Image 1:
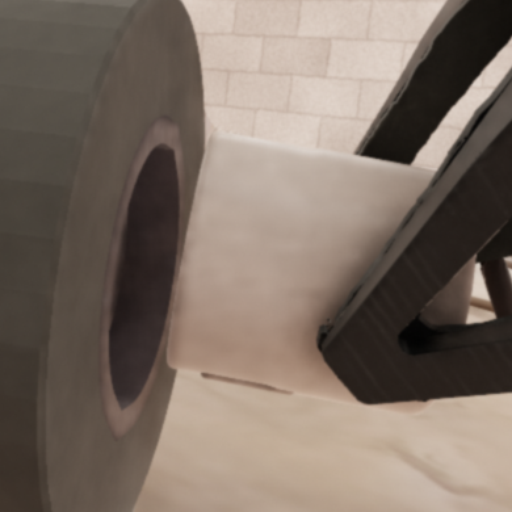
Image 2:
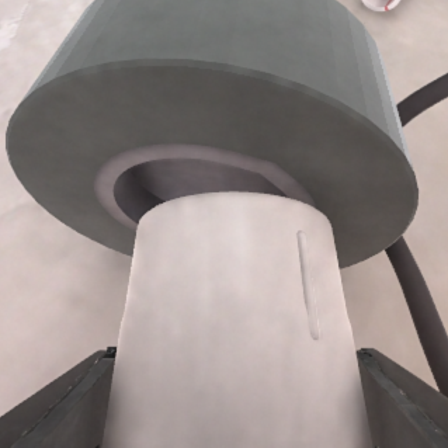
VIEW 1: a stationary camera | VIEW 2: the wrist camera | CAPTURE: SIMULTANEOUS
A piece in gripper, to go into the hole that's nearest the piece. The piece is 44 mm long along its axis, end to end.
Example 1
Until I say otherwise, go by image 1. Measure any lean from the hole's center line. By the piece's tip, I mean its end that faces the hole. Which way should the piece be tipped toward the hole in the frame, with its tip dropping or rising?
dropping
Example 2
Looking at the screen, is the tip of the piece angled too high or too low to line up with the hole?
Too high
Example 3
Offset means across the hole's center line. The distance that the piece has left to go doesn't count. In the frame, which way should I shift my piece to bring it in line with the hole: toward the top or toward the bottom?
bottom
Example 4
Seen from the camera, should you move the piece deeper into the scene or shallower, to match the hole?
Shallower
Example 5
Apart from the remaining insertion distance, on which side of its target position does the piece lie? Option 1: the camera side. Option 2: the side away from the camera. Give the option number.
2
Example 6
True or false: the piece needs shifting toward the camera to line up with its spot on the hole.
True
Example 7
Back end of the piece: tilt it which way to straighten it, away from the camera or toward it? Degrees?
Toward the camera, 8°
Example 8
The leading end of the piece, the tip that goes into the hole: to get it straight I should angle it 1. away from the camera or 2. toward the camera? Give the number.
1
